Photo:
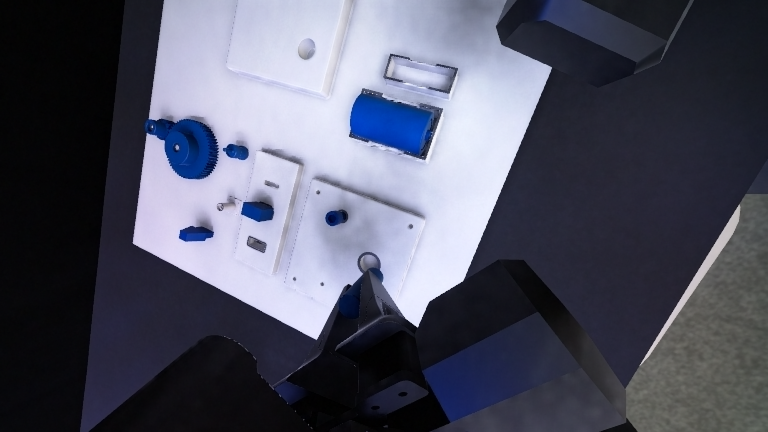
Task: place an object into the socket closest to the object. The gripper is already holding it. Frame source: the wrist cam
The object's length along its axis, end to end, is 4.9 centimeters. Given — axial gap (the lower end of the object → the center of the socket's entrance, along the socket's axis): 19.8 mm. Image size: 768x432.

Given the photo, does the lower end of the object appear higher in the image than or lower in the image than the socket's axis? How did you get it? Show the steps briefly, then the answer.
Leading end at [374, 276], socket at [368, 263]
Gap along the axis ≈ 19.8 mm
Pushed straight in, it lands at [380, 269]
Its miss has a component of 4.2 px toward the bottom of the picture
Scale that way ≈ 1.09 px/mm
Offset = 4.2 / 1.09 = 3.9 mm
Answer: lower
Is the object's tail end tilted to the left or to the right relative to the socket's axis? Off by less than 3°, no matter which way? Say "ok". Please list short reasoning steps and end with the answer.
Leading end at [374, 276]
30 mm back along its center line: [361, 293]
If it were straight, that would be at [361, 292]
The difference has a component of 0.1 px to the left
At about 1.39 px/mm, that's 0.1 / 1.39 = 0.1 mm
Its tail end leans asin(0.1 / 30) = 0° that way
Answer: ok
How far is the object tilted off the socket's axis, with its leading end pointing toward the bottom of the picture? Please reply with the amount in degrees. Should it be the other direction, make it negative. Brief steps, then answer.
Leading end at [374, 276]
30 mm back along its center line: [361, 293]
If it were straight, that would be at [361, 292]
The difference has a component of 0.9 px toward the bottom of the picture
At about 1.41 px/mm, that's 0.9 / 1.41 = 0.6 mm
Its tail end leans asin(0.6 / 30) = 1° that way, so its leading end points toward the top of the picture
Answer: -1
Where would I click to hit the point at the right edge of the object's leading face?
[383, 277]
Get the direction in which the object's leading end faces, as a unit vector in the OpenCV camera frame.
[0.25, -0.12, 0.96]
